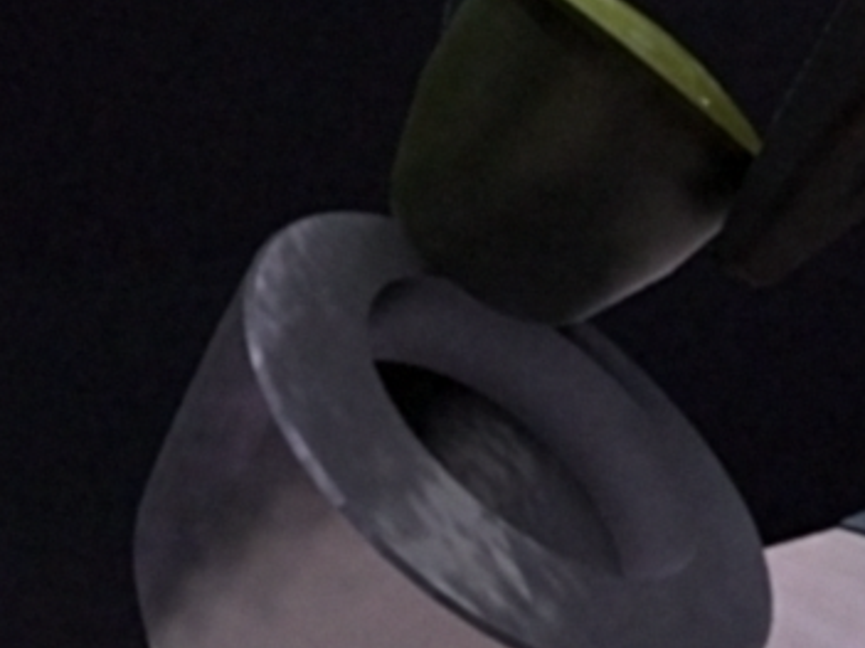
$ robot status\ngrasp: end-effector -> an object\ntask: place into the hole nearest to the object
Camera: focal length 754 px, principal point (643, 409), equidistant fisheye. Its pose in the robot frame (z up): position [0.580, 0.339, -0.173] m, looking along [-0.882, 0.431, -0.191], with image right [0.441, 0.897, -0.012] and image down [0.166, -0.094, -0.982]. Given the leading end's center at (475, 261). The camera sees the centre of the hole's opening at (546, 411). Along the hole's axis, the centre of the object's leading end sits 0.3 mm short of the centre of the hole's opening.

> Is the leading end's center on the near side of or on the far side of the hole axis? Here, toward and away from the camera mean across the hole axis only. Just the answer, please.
far side

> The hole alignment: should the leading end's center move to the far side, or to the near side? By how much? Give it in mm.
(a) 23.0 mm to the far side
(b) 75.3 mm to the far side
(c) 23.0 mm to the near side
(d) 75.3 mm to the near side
c

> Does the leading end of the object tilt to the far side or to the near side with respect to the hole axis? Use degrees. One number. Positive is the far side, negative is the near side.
-1

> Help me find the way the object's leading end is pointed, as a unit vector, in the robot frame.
[-0.46, -0.51, -0.73]

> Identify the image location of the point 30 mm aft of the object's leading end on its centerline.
(615, 89)

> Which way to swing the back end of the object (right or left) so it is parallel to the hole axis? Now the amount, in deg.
0 degrees

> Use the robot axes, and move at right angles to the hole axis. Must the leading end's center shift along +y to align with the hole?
yes

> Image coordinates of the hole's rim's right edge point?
(700, 529)

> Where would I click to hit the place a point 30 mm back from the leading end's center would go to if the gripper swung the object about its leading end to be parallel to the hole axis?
(613, 88)

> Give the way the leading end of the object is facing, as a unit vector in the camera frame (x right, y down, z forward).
[-0.65, 0.69, 0.32]

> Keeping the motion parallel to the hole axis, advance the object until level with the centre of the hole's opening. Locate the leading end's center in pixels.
(473, 263)

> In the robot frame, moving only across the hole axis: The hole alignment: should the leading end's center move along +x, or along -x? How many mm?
+x, 24.1 mm

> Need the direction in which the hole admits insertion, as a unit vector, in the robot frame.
[-0.47, -0.50, -0.73]

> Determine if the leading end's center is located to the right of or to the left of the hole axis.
left

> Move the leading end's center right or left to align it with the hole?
right
